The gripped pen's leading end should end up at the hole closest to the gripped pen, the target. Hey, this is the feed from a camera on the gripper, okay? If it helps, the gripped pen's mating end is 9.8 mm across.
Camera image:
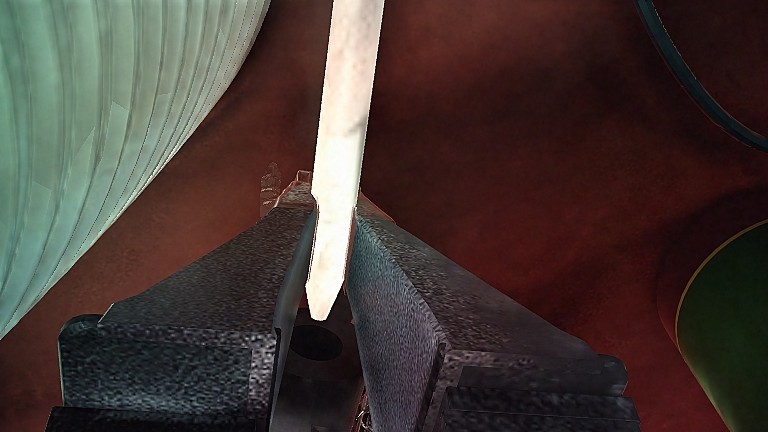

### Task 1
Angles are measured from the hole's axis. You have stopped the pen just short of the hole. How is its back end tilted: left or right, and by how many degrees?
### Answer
Left, 6°

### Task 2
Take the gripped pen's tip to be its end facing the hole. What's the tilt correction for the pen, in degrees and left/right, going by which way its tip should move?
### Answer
6° left

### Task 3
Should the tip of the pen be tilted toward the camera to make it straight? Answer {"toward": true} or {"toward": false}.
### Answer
{"toward": false}

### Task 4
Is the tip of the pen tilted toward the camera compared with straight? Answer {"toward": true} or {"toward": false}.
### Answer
{"toward": true}

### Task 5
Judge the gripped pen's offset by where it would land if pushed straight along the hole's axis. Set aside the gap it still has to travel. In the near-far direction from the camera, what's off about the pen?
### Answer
It's too far from the camera.

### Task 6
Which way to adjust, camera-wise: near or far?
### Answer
Near.

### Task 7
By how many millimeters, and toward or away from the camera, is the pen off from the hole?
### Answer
5 mm away from the camera.
